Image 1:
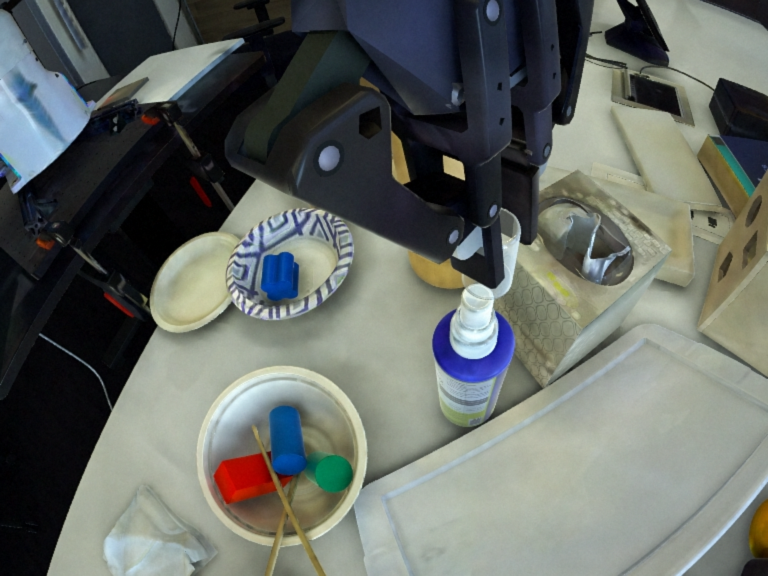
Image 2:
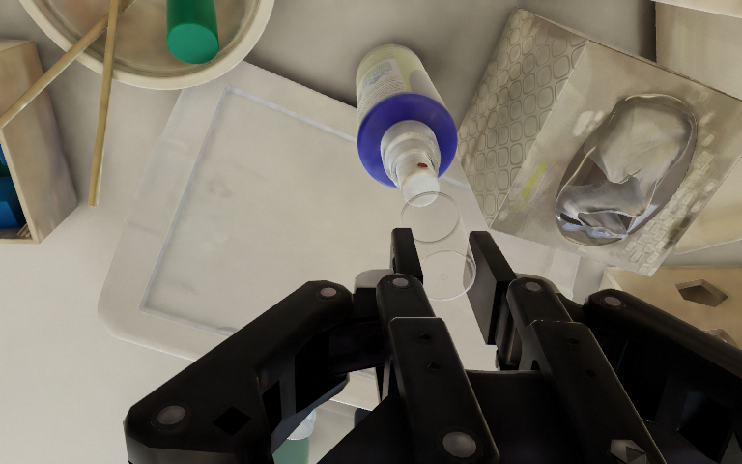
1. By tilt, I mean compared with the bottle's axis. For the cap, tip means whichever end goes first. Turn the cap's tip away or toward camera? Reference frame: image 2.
away

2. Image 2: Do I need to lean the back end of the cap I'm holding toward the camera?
Yes.

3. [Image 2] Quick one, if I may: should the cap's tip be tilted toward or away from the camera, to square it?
Away

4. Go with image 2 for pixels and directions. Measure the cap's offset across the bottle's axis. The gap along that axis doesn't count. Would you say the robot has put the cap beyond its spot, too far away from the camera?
Yes
